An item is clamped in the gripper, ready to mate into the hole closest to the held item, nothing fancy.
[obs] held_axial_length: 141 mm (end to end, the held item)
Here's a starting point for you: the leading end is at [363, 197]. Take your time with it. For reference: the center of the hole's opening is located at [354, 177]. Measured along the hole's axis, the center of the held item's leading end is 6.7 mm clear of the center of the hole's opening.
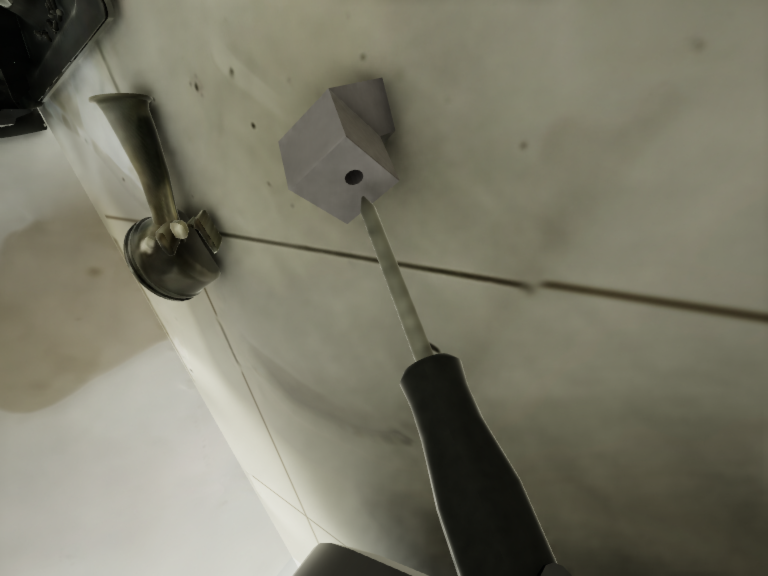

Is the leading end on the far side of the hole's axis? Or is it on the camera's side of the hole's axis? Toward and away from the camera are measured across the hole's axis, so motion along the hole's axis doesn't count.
Far side
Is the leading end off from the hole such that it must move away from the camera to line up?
No
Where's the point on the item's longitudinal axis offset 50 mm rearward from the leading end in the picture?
[412, 327]
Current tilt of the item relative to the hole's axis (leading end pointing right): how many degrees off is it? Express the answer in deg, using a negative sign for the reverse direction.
-0.9
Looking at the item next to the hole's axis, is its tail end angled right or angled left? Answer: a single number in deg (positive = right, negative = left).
+0.9
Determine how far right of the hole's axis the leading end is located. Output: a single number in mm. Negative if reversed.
+0.6
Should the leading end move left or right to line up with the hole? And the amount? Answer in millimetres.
Left, 0.6 mm
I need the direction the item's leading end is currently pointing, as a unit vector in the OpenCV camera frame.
[-0.29, -0.81, 0.52]
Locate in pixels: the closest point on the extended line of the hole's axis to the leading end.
[358, 191]
